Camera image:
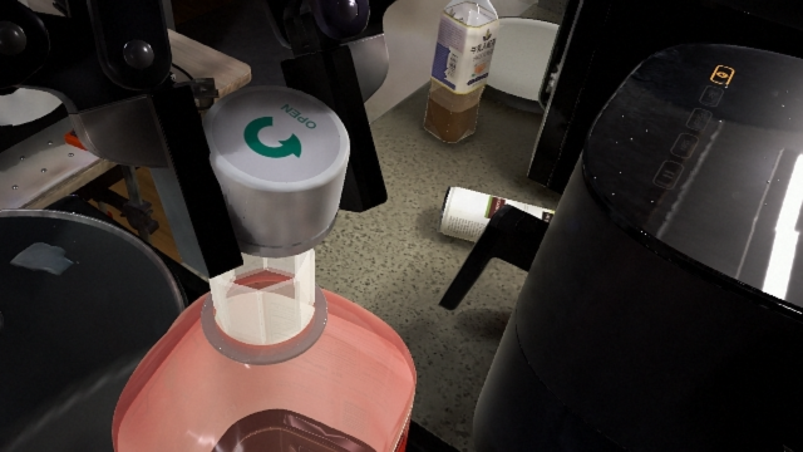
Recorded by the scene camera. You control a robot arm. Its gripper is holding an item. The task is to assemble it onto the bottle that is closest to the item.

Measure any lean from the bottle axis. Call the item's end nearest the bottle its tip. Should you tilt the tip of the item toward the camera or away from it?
toward

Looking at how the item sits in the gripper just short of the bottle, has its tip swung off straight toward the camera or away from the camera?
Its tip has swung 10.0° away from the camera.

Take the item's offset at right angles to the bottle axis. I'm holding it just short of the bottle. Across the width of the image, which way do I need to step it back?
To the left.

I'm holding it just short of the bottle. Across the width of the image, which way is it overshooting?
To the right.

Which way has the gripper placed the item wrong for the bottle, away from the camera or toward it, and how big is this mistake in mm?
Away from the camera, 3 mm.

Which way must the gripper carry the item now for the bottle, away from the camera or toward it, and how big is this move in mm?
Toward the camera, 3 mm.

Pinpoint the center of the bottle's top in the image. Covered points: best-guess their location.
(259, 252)

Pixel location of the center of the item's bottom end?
(270, 202)

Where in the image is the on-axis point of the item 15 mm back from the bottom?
(274, 159)

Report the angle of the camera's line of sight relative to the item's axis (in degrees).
38.0

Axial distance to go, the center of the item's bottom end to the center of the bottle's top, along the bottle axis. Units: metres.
0.014 m

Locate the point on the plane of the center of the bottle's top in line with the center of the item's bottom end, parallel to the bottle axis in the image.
(272, 243)

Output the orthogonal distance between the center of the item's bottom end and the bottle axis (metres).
0.004
